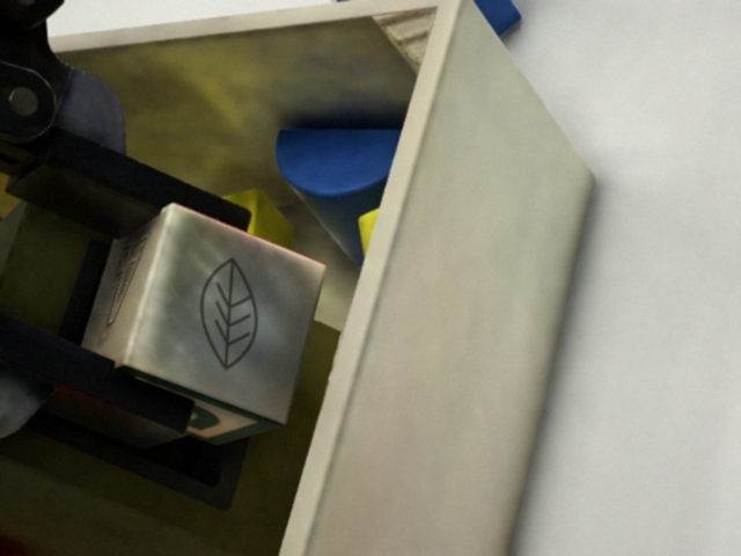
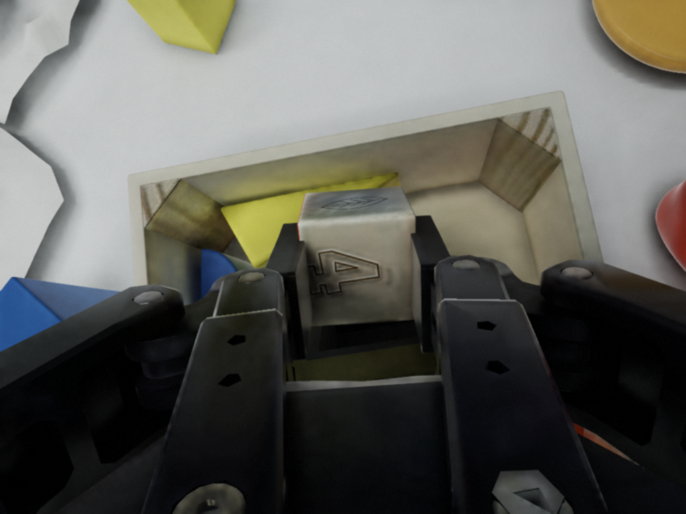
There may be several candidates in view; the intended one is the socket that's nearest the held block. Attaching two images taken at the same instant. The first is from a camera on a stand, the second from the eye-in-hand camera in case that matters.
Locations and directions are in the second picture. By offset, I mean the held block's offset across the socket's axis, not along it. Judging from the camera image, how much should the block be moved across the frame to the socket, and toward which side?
3.3 mm toward the right
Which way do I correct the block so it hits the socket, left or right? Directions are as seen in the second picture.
right
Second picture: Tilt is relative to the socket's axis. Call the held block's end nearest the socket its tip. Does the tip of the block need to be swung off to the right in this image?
Yes.
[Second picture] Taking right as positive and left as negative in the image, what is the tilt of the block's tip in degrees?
-9°
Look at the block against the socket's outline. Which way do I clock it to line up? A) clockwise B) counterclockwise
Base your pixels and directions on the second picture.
A
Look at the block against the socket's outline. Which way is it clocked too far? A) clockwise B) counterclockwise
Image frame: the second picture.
B
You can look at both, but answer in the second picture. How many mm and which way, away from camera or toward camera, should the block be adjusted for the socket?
2.3 mm away from the camera.
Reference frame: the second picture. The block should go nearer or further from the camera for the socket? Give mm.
Further, 2.3 mm.
